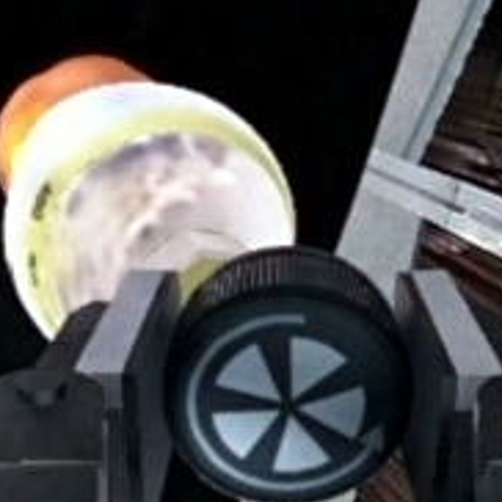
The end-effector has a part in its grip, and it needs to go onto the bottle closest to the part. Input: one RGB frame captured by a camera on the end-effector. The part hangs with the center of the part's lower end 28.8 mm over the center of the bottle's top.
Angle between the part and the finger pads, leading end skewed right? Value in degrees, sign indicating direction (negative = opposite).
0
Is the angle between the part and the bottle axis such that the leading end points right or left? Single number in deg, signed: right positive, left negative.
19
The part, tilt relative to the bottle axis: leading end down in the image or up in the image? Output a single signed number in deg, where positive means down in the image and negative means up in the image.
-1
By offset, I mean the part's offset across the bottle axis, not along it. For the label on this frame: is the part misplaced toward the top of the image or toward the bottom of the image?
Top
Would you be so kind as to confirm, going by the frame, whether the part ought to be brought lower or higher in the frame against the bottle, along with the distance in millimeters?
Lower, 5 mm
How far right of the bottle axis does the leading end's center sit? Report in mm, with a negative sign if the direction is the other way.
3
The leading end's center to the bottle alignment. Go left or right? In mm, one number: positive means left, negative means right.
3
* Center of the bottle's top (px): (214, 319)
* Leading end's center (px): (286, 353)
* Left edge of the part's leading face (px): (172, 351)
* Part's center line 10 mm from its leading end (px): (287, 385)
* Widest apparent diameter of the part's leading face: 227 px
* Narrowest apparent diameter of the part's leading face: 204 px
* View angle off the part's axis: 24 degrees
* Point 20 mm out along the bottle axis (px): (250, 365)
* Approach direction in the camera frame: [-0.33, -0.18, 0.93]
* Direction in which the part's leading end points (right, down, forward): [0.00, -0.21, 0.98]
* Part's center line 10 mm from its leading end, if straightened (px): (312, 381)
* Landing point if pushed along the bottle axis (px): (228, 289)
